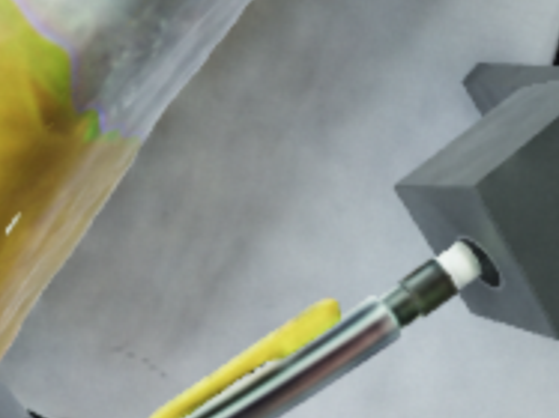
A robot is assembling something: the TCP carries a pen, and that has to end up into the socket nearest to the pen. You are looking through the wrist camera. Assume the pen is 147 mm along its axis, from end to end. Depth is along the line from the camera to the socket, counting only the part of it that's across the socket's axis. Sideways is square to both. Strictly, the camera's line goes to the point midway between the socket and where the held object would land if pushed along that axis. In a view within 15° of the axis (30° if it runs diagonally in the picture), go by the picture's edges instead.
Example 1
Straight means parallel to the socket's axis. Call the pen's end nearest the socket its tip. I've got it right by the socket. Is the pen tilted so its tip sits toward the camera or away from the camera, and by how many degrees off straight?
Tip toward the camera, 6°
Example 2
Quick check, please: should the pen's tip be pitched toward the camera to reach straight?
No
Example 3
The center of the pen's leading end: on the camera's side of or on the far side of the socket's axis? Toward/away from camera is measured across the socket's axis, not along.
camera's side
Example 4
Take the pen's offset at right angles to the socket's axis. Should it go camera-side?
No.
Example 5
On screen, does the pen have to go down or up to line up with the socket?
Down
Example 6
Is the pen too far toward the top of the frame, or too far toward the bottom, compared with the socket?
Too far toward the top
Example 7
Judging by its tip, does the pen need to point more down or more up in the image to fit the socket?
up
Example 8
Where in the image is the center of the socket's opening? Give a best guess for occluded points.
x=479, y=263
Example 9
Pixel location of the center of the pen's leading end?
x=471, y=257
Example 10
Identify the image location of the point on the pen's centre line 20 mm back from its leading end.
x=368, y=328
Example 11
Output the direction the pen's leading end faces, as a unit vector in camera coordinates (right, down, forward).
[0.84, -0.54, 0.10]
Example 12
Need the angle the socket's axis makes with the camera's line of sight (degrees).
69
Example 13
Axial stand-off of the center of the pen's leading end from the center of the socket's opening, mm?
1.8 mm
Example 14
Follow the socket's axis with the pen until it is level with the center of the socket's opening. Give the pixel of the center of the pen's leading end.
x=479, y=250
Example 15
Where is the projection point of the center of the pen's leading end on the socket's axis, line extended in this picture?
x=471, y=269
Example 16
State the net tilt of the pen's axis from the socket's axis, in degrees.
7
